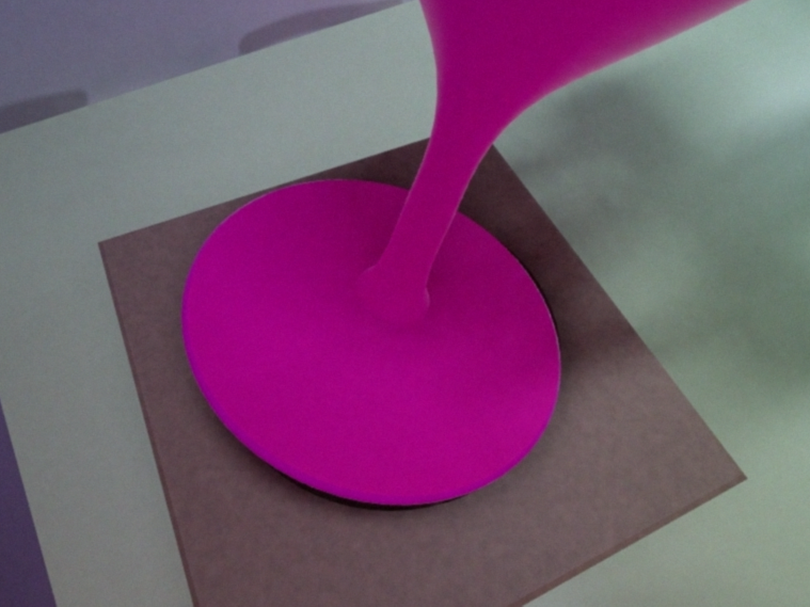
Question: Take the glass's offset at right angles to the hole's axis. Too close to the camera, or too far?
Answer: Too close.
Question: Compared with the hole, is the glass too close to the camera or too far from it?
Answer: Too close
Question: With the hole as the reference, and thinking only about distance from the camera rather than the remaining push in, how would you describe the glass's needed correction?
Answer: Further from the camera
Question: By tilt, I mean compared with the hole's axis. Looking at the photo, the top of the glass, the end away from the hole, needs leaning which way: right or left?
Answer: left
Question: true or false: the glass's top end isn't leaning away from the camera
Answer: false
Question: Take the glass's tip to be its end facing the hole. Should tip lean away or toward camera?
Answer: away
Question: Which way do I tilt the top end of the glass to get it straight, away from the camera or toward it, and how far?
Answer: Toward the camera, 7 degrees
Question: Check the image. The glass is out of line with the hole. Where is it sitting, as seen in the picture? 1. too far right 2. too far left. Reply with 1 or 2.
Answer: 2
